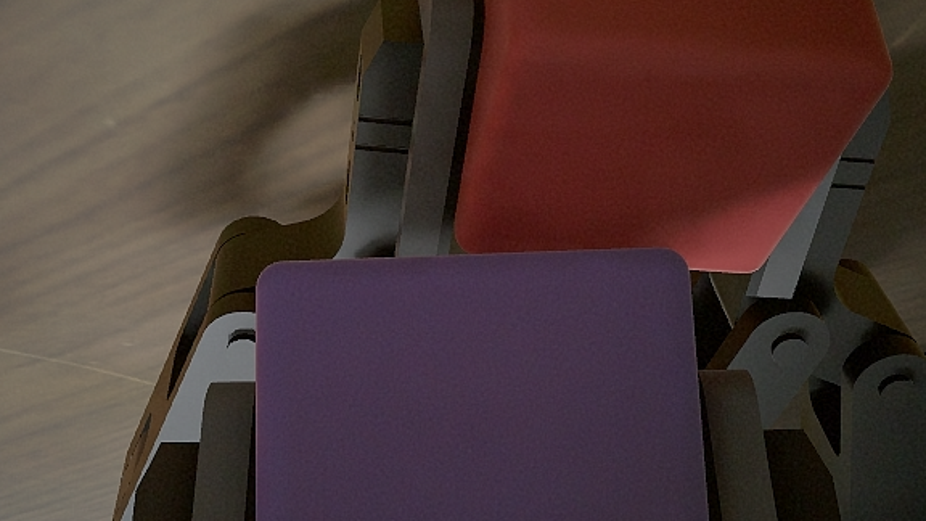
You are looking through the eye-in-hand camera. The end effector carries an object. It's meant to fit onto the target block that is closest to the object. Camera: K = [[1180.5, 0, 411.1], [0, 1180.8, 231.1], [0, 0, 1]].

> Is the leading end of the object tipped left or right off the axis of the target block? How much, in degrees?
2 degrees right

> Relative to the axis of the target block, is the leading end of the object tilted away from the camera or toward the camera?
Toward

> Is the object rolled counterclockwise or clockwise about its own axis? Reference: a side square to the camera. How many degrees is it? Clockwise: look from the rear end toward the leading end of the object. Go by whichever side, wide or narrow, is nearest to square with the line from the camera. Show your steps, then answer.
Across its leading end, its midline runs from (289, 292) to (657, 278)
Square to the camera, that would run from (289, 291) to (657, 278)
So it's rolled about 0°
So: 0 degrees

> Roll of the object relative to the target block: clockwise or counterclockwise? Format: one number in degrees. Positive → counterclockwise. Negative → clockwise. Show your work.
Across its leading end, its midline runs from (289, 292) to (657, 278)
Matched to the target block, that would run from (287, 286) to (650, 284)
So it's rolled about 10° counterclockwise
So: 10

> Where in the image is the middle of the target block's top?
(656, 179)

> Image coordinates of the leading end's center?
(471, 285)

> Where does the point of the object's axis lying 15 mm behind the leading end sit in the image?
(477, 422)

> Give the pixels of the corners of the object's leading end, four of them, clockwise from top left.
(254, 257), (688, 241), (634, 306), (315, 317)

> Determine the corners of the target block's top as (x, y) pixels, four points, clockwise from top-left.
(518, 46), (900, 78), (761, 280), (459, 260)

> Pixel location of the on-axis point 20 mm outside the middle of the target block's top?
(677, 330)

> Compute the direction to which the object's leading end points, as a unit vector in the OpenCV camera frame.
[-0.03, -0.98, 0.21]

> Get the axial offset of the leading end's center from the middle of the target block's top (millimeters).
13.6

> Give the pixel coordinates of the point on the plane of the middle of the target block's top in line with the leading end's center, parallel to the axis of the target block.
(469, 186)

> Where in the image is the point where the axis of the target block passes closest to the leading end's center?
(670, 278)
